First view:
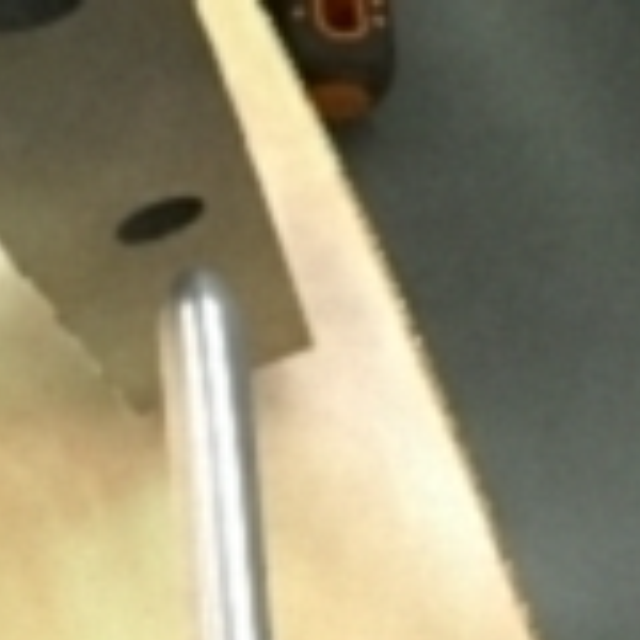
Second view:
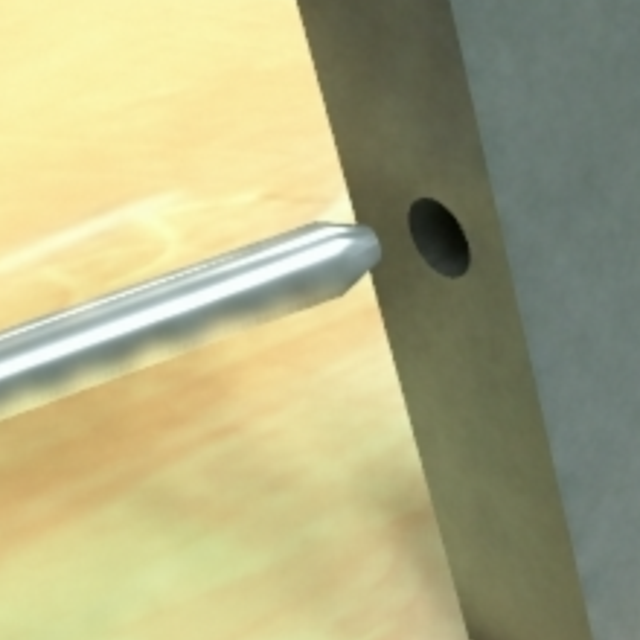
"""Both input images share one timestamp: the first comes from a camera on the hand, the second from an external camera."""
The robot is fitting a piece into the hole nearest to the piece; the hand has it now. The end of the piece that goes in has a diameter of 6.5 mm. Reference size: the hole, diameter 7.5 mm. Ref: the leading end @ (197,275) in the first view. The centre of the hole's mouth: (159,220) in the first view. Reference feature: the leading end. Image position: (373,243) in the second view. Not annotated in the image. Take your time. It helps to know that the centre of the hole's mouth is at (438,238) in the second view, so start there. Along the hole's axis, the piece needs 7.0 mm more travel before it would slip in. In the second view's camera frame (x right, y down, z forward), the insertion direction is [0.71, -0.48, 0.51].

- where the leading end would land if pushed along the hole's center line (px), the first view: (160,204)
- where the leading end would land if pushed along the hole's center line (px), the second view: (435,207)
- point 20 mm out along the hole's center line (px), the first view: (263,425)
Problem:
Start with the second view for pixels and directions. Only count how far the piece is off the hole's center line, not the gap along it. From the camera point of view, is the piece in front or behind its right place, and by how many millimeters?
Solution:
In front, 1.9 mm
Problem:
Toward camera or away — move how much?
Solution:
1.9 mm away from the camera.
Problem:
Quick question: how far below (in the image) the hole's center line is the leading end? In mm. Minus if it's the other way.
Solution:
-2.3
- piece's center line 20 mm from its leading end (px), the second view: (140,324)
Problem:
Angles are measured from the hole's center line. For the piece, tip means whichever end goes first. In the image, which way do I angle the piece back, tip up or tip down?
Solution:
Tip up
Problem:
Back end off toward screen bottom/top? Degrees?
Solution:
Toward screen top, 10°
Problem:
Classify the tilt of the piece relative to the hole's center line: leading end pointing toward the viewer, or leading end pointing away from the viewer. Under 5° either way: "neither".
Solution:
toward
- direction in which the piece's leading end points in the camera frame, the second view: [0.90, -0.35, 0.28]
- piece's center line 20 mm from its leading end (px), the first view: (216,509)
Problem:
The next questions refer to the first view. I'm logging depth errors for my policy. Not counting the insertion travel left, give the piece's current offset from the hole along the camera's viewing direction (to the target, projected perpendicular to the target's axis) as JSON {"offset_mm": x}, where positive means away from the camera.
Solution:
{"offset_mm": -3.0}
